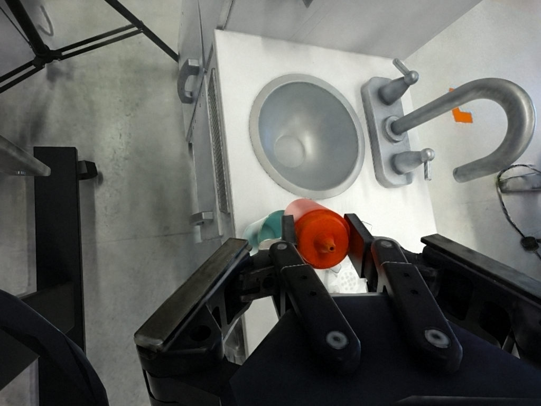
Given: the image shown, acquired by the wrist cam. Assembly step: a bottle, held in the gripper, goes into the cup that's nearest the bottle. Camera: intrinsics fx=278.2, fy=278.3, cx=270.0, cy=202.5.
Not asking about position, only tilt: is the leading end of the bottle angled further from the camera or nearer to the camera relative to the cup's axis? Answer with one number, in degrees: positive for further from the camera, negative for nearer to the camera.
23
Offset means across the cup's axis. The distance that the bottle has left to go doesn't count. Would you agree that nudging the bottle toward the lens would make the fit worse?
No
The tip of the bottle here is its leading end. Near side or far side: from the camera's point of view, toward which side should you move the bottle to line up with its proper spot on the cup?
Near side
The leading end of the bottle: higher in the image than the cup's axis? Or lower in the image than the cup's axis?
higher
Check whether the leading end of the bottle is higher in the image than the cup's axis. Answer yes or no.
yes
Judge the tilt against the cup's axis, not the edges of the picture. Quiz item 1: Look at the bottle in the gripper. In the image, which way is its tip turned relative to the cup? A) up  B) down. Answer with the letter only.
A
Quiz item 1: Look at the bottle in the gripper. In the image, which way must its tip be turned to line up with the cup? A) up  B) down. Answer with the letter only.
B
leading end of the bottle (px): [302, 217]
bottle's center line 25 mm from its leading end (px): [306, 222]
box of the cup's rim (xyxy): [260, 211, 307, 262]
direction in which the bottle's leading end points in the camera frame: [-0.01, -0.10, 1.00]
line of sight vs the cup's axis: 25°
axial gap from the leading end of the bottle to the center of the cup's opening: 8.5 mm
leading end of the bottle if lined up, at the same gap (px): [289, 236]
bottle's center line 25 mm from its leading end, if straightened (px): [317, 214]
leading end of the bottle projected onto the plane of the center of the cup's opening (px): [298, 218]
